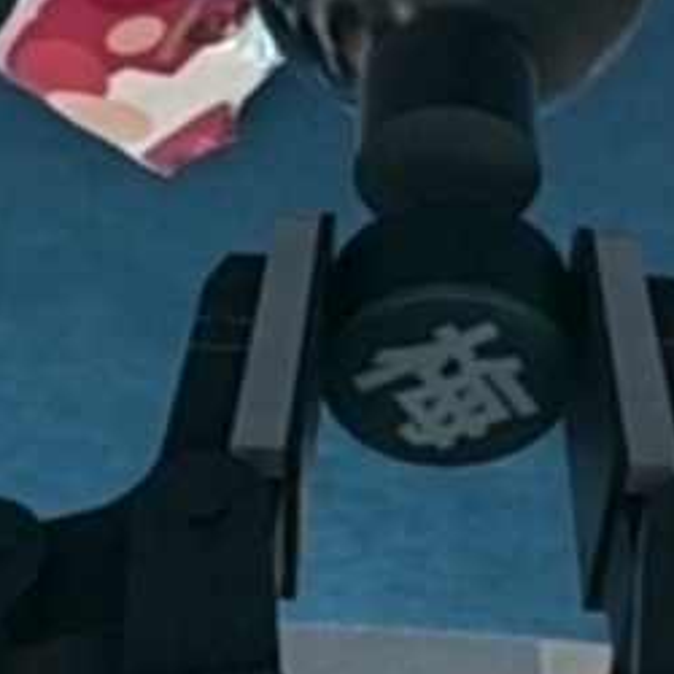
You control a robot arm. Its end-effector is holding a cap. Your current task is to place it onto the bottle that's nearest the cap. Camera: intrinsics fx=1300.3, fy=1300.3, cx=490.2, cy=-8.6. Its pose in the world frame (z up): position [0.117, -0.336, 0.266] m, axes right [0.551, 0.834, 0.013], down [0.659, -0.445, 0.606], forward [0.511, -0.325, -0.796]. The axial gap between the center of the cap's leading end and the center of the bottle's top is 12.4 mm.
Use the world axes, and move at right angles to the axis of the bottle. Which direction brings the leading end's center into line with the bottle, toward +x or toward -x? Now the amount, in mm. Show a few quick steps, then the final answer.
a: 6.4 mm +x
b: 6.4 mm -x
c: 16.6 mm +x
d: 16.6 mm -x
Move to the right ≈ -0.4 mm, along [0.58, 0.82, 0.00]
Move further from the camera ≈ -7.5 mm, along [0.82, -0.58, 0.00]
x: -0.4 × 0.58 + -7.5 × 0.82 = -6.4 mm
=> b
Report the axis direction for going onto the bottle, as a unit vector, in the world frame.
[0.00, 0.00, -1.00]
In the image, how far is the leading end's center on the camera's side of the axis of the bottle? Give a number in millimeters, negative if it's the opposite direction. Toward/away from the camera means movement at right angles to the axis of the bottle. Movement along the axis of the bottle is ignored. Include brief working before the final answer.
Leading end at (449, 292), bottle at (448, 176)
Gap along the axis ≈ 12.4 mm
Pushed straight on, it lands at (450, 217)
Its miss has a component of 40.7 px further from the camera
Scale that way ≈ 5.43 px/mm
Offset = 40.7 / 5.43 = 7.5 mm
=> -7.5
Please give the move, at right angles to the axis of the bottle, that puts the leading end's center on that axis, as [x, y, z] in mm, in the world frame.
[-6.3, 4.0, 0.0]
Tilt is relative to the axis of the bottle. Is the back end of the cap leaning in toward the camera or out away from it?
toward
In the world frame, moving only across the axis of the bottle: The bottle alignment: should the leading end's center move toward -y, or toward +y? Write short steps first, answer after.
Move to the right ≈ -0.4 mm, along [0.58, 0.82, 0.00]
Move further from the camera ≈ -7.5 mm, along [0.82, -0.58, 0.00]
y: -0.4 × 0.82 + -7.5 × -0.58 = 4.0 mm
=> +y
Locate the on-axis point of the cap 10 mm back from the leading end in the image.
(448, 353)
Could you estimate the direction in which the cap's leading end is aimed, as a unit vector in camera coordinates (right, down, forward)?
[-0.03, -0.52, 0.86]
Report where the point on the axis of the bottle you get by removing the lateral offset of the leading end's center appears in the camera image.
(446, 250)
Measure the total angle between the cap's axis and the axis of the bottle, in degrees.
6°
